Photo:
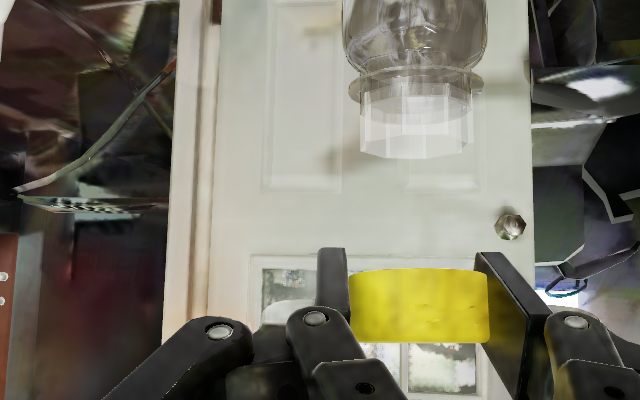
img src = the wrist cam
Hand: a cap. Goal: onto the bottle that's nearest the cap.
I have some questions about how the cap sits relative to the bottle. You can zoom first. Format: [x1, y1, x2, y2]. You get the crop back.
[240, 30, 610, 400]
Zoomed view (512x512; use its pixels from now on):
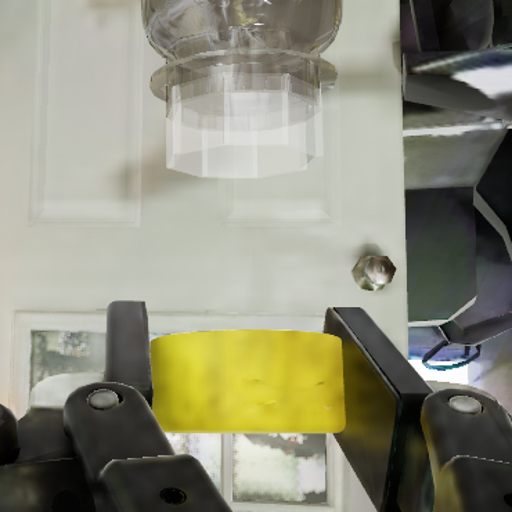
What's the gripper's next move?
Tilt the cap's rear end 5° away from the camera, pivoting on its leading end. Shift the cap 1.6 mm toward the camera. Then guide it straight on.
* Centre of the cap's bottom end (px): (244, 341)
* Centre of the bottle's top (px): (242, 162)
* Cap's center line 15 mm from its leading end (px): (246, 425)
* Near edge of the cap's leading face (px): (243, 328)
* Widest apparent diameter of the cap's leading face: 192 px
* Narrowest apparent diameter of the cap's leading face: 22 px
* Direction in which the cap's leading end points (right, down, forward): [0.00, -0.97, 0.23]
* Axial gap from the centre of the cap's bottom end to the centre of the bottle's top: 32.8 mm
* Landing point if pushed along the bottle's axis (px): (243, 164)
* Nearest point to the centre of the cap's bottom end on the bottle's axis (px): (243, 340)
